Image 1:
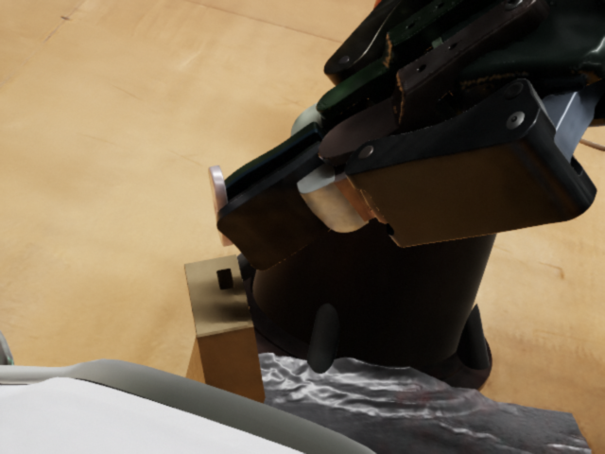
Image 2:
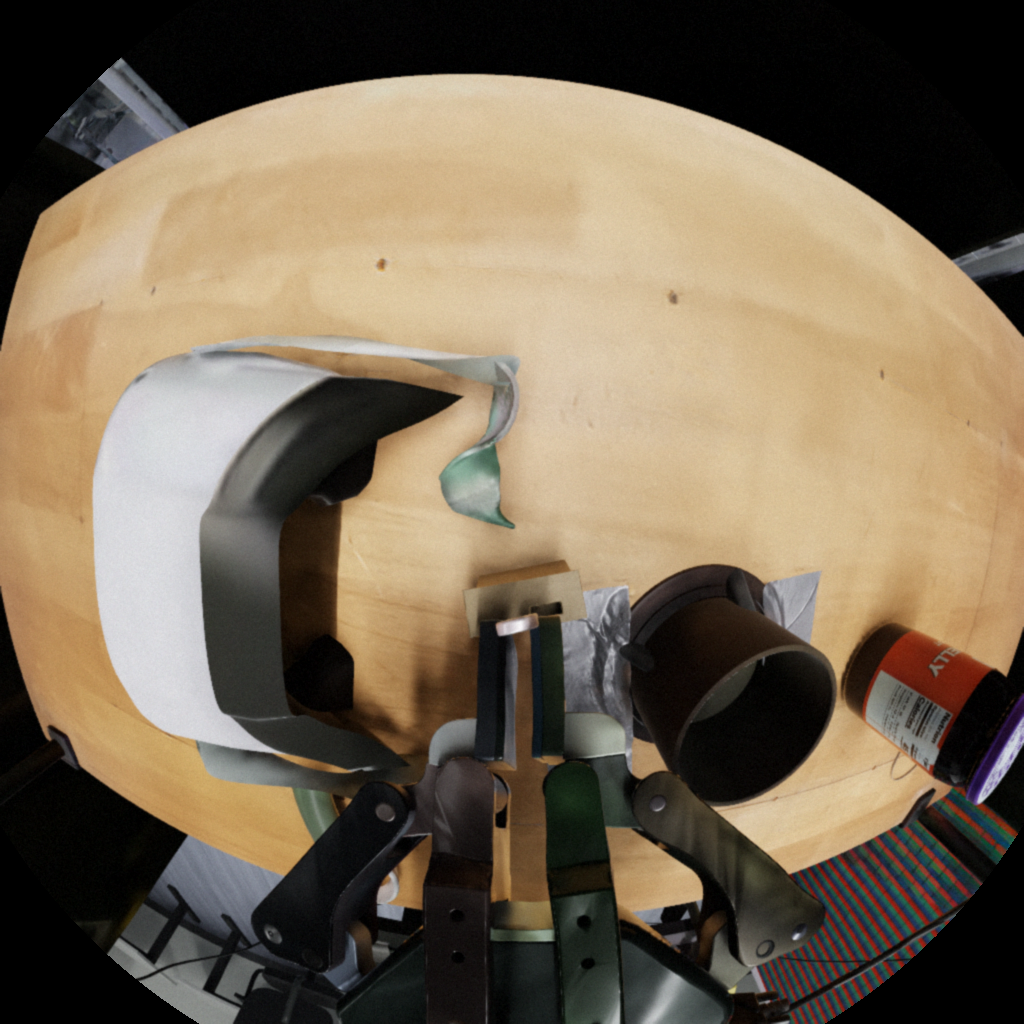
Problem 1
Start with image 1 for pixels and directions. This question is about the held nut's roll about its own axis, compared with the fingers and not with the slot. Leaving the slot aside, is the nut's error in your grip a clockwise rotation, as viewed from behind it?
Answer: No
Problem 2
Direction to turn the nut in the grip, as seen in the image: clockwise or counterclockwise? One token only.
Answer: clockwise
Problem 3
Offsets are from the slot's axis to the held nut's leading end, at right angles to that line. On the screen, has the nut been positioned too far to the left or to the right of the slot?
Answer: It has been positioned too far to the right.
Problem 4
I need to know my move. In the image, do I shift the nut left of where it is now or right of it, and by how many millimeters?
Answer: Left of it, 2.2 mm
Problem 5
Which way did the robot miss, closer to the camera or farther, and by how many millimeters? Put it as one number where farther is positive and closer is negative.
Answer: -7.0 mm
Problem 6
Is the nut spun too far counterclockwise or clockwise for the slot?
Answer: Counterclockwise
